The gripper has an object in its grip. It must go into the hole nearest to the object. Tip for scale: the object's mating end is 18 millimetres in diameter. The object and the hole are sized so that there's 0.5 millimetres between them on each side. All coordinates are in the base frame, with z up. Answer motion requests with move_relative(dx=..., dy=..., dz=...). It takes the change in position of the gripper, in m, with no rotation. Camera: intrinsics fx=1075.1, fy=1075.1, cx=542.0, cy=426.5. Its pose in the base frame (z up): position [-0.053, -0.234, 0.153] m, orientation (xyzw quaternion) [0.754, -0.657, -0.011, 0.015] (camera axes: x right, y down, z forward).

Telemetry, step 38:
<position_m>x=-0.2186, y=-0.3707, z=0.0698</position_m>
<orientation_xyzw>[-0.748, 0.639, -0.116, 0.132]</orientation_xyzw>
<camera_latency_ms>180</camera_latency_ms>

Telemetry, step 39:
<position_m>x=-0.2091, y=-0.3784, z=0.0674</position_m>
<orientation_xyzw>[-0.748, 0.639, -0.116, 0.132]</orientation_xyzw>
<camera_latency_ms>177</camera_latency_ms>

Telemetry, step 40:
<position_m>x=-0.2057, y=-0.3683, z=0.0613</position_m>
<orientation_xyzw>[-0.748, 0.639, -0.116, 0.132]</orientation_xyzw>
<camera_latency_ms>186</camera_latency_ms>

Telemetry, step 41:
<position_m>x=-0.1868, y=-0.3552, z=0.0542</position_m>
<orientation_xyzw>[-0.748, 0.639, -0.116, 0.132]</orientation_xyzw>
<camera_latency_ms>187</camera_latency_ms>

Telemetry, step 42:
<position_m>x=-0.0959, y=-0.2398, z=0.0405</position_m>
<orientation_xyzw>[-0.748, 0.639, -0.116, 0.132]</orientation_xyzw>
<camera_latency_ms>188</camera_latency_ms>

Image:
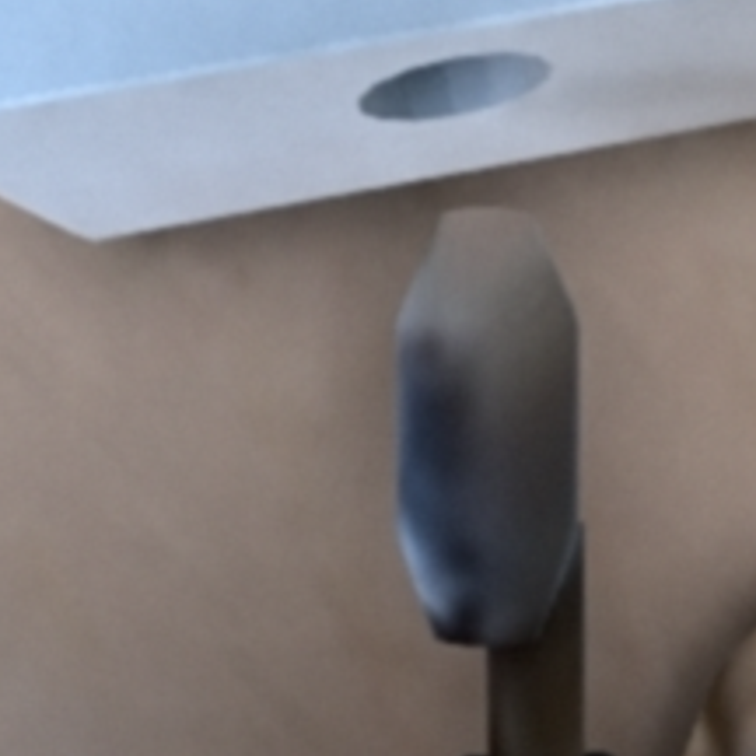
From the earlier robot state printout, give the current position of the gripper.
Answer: x=-0.0959, y=-0.2398, z=0.0405
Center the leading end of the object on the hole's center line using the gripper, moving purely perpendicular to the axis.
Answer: move_relative(dx=-0.0002, dy=0.0005, dz=0.0015)
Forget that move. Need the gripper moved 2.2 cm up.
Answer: move_relative(dx=0.0000, dy=0.0000, dz=0.0220)
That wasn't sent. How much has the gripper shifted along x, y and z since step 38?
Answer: x=0.1227, y=0.1309, z=-0.0293
